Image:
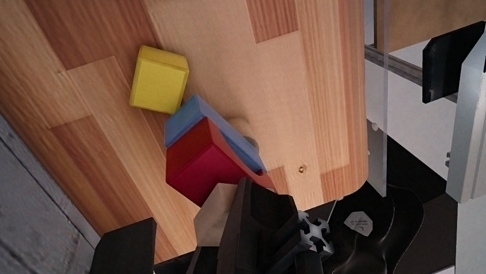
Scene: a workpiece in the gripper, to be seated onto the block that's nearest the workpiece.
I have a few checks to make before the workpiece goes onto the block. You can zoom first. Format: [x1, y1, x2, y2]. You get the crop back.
[80, 24, 330, 274]
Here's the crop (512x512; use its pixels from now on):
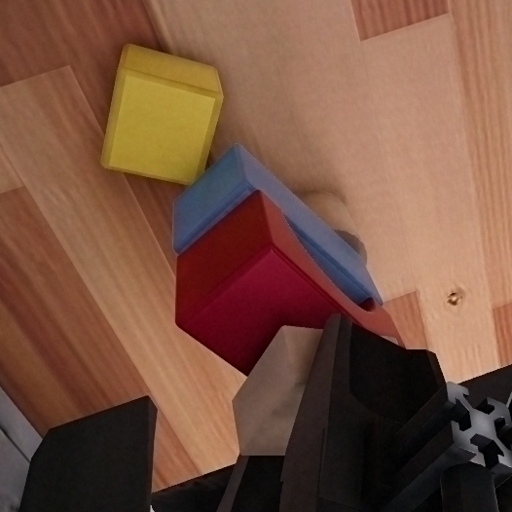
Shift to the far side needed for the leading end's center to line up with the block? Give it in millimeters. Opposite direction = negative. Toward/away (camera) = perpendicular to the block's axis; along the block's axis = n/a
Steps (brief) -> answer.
Leading end at (313, 368), block at (309, 356)
Gap along the axis ≈ 6.0 mm
Pushed straight on, it lands at (308, 351)
Its miss has a component of 4.9 px to the near side
Scale that way ≈ 3.12 px/mm
Offset = 4.9 / 3.12 = 1.6 mm
Final answer: 1.6
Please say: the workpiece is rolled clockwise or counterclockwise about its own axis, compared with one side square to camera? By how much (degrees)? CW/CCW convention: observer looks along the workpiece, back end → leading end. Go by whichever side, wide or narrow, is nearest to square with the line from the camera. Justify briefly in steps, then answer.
Across its leading end, its midline runs from (254, 364) to (366, 371)
Square to the camera, that would run from (250, 386) to (374, 350)
So it's rolled about 35° clockwise
Final answer: 35° clockwise
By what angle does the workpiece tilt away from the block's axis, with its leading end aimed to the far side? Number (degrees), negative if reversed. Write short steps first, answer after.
Leading end at (313, 368)
10 mm back along its center line: (323, 407)
If it were straight, that would be at (322, 399)
The difference has a component of 8.6 px to the far side
At about 3.22 px/mm, that's 8.6 / 3.22 = 2.7 mm
Its back end leans asin(2.7 / 10) = 16° that way, so its leading end points to the near side
Final answer: -16
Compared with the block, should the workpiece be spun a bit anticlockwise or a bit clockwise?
clockwise
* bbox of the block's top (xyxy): [172, 244, 423, 444]
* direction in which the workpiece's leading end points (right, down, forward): [-0.26, -0.70, 0.67]
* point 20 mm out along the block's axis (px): (326, 418)
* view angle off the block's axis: 43°
